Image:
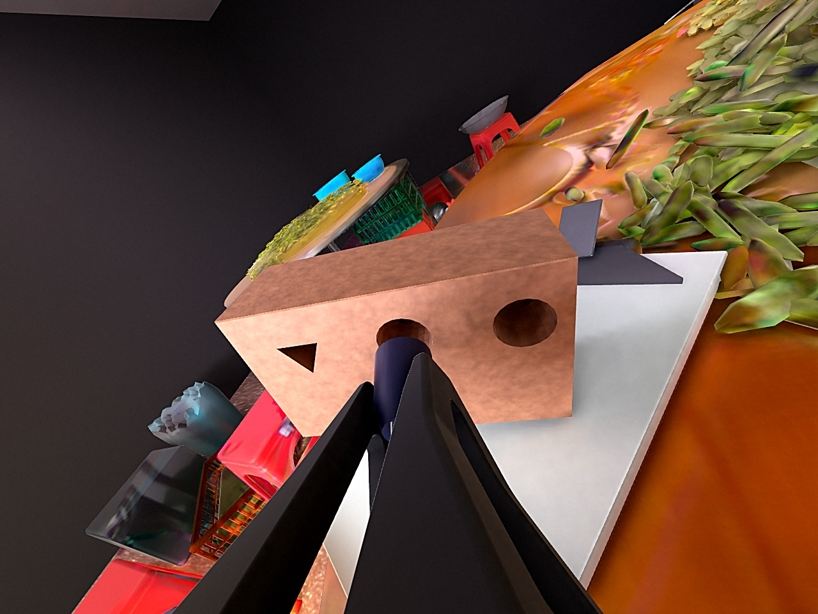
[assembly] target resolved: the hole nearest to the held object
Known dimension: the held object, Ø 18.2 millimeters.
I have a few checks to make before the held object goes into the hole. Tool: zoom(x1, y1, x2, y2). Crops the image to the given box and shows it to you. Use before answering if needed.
zoom(350, 270, 480, 400)
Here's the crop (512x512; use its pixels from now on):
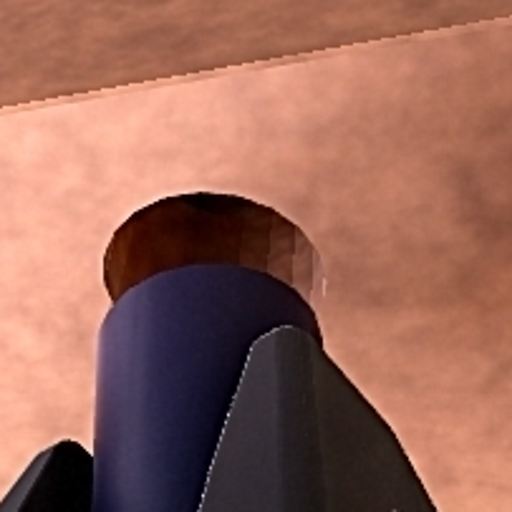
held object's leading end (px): (209, 348)
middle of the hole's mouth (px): (213, 280)
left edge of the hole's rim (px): (102, 263)
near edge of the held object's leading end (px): (222, 263)
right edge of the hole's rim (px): (325, 297)
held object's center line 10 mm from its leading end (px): (214, 444)
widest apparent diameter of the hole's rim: 223 px
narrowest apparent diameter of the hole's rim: 165 px
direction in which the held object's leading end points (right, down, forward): [-0.06, -0.59, 0.81]
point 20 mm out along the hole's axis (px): (187, 454)
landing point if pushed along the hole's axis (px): (223, 255)
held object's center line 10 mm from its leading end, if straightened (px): (195, 444)
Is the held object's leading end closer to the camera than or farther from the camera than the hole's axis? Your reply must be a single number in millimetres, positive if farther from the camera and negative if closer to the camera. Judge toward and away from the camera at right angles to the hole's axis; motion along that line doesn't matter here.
-3.2
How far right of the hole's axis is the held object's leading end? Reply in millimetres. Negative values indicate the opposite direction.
+0.5
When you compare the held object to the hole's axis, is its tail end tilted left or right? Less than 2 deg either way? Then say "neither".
right
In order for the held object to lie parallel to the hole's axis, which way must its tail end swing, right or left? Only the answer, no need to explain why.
left
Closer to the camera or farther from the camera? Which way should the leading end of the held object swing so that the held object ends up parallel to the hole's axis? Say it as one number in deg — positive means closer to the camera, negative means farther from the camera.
+1
